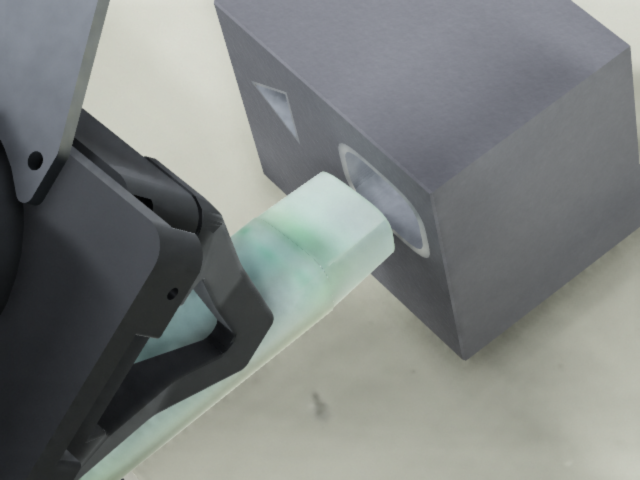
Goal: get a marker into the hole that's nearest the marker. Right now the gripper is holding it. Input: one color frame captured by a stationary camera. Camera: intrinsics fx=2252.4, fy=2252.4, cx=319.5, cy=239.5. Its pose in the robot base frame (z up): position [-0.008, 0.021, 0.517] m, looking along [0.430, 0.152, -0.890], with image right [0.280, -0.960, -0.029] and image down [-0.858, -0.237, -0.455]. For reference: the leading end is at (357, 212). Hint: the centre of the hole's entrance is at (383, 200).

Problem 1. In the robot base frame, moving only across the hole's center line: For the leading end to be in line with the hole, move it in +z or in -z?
-z
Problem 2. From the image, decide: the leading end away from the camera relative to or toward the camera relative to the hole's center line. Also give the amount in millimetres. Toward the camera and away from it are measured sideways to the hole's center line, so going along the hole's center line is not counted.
2 mm toward
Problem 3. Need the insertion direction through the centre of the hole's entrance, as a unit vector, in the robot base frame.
[0.82, -0.57, 0.00]
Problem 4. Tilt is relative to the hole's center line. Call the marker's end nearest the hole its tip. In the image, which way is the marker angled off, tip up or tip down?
Tip up
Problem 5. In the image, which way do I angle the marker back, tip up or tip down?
Tip down
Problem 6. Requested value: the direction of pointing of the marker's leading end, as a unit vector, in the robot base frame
[0.86, -0.50, -0.08]
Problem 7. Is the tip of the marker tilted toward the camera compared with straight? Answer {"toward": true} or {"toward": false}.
{"toward": false}
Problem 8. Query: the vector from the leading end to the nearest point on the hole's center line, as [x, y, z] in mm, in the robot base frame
[-0.4, -0.6, -2.1]
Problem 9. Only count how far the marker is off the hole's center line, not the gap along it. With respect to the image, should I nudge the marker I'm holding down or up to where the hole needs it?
down
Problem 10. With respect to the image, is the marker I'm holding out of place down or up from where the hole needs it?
up
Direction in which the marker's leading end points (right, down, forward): [0.72, -0.58, 0.37]
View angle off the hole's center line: 73°
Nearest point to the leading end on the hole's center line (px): (359, 218)
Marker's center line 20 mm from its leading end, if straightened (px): (289, 261)
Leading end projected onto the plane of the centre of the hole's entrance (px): (381, 194)
